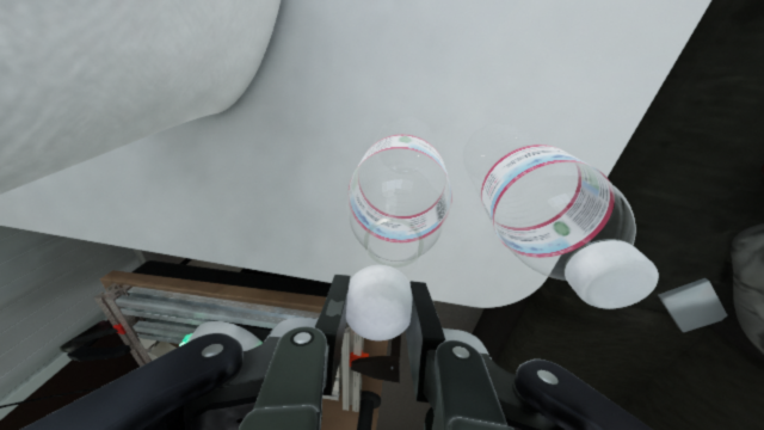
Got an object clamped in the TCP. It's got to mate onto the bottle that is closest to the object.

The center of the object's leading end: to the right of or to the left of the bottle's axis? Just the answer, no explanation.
Left
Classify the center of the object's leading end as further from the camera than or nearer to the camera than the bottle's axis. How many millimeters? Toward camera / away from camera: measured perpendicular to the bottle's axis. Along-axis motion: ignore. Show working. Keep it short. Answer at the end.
Leading end at [379, 295], bottle at [391, 258]
Gap along the axis ≈ 8.5 mm
Pushed straight on, it lands at [381, 281]
Its miss has a component of 24.2 px further from the camera
Scale that way ≈ 1.73 px/mm
Offset = 24.2 / 1.73 = 14.0 mm
So: 14.0 mm further
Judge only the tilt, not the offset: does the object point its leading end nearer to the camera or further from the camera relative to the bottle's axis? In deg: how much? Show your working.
If it were straight, the object would be seen about 47° from end-on
It's seen about 28° from end-on
Its tail end leans 47 - 28 = 19° nearer to the camera, so its leading end points further from the camera
So: 19° further
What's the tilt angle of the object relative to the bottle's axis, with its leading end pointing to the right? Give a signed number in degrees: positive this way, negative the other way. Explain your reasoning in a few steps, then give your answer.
Leading end at [379, 295]
10 mm back along its center line: [379, 308]
If it were straight, that would be at [376, 315]
The difference has a component of 2.1 px to the right
At about 2.56 px/mm, that's 2.1 / 2.56 = 0.8 mm
Its tail end leans asin(0.8 / 10) = 5° that way, so its leading end points to the left
So: -5
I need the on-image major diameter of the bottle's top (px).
52
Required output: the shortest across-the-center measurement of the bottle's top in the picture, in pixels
41
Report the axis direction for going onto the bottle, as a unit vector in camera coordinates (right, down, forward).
[0.11, -0.49, 0.87]
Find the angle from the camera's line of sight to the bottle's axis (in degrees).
39
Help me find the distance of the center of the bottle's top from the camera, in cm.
11.2 cm
